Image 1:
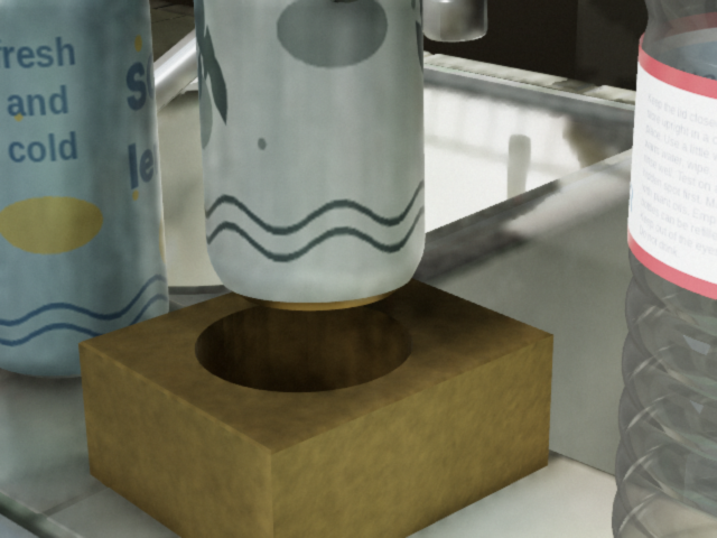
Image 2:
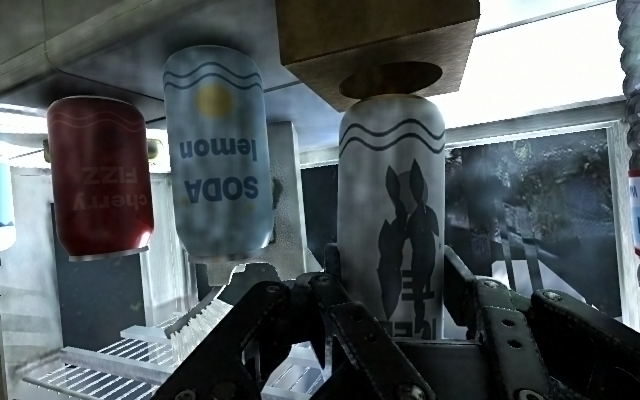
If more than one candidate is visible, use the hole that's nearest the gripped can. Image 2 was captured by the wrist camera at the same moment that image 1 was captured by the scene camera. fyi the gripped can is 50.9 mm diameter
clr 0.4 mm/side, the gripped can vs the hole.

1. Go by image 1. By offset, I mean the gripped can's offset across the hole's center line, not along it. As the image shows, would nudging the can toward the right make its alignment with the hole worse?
Yes
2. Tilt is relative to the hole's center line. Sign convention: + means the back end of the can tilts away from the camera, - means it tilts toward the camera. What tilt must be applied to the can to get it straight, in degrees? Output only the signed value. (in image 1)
-6
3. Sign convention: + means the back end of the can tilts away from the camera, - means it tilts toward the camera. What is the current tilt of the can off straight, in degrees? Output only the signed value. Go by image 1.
+6
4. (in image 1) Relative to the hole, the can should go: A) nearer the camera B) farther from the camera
A
